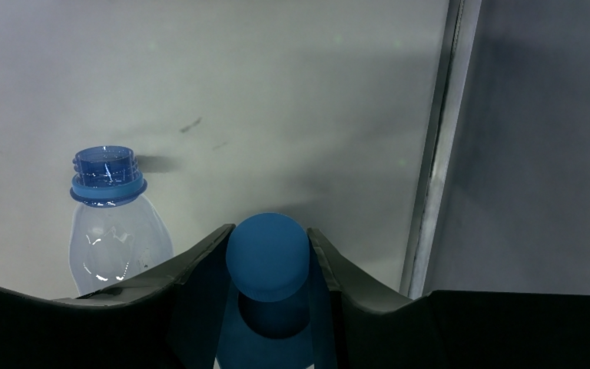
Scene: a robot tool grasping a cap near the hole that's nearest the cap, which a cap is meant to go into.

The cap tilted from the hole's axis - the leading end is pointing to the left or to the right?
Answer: Right
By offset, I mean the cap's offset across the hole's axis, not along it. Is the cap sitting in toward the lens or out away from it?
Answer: out
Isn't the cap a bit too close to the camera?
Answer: No
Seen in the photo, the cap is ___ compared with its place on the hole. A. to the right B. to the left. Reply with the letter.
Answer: B
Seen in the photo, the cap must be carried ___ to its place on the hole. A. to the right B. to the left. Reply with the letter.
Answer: A
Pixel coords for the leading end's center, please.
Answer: (270, 261)
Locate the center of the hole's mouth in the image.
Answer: (277, 295)
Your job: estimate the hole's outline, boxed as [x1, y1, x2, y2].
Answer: [237, 257, 317, 339]
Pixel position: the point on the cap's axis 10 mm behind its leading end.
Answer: (268, 250)
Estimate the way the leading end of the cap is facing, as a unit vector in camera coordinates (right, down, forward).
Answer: [0.02, 0.58, 0.82]
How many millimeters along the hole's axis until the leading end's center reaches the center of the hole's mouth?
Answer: 27 mm
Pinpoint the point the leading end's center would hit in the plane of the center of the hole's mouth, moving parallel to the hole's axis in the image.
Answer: (266, 281)
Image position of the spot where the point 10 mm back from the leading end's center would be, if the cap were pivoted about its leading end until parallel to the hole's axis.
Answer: (271, 251)
